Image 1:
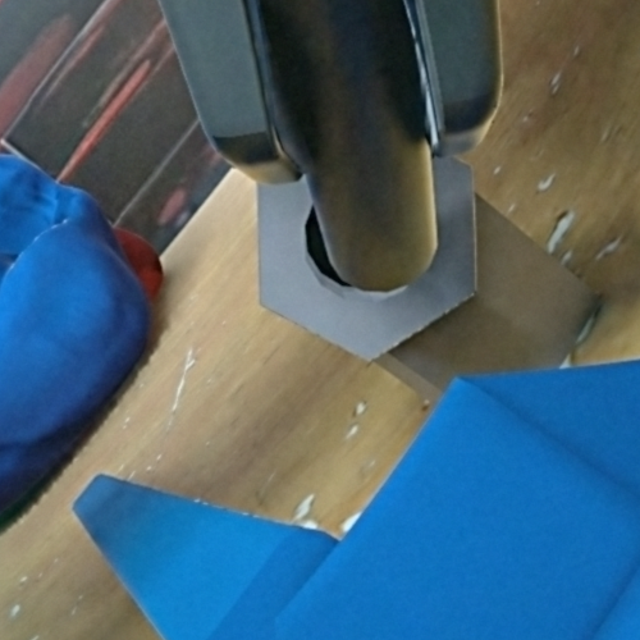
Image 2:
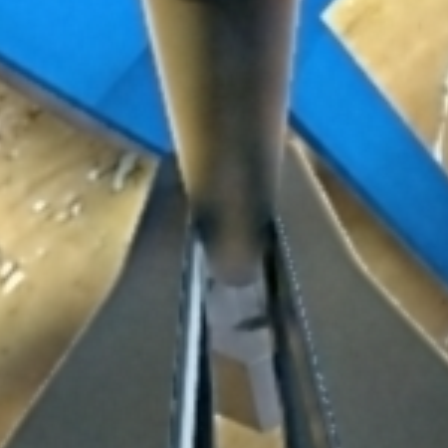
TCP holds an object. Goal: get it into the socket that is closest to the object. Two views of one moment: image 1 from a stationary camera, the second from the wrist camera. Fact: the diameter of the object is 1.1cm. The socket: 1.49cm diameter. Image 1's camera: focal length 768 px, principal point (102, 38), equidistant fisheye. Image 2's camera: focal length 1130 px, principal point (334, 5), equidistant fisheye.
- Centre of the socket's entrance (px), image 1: (368, 237)

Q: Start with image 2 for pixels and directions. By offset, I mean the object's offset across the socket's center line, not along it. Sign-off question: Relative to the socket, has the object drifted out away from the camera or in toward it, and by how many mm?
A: Out away from the camera, 0.9 mm

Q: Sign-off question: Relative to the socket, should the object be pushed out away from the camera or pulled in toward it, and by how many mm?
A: In toward the camera, 0.9 mm
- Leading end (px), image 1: (383, 249)

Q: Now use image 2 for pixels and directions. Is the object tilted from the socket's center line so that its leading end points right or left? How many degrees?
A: 1 deg left
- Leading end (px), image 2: (237, 255)
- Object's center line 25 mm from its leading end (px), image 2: (235, 225)

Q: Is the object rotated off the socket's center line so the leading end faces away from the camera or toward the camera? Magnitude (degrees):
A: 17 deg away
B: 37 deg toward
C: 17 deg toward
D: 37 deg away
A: D

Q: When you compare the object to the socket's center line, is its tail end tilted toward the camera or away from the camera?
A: Toward
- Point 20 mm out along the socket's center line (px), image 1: (382, 252)
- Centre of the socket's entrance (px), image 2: (251, 298)
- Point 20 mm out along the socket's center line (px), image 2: (233, 209)
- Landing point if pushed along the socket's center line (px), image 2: (245, 295)
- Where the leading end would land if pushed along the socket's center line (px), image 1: (376, 243)
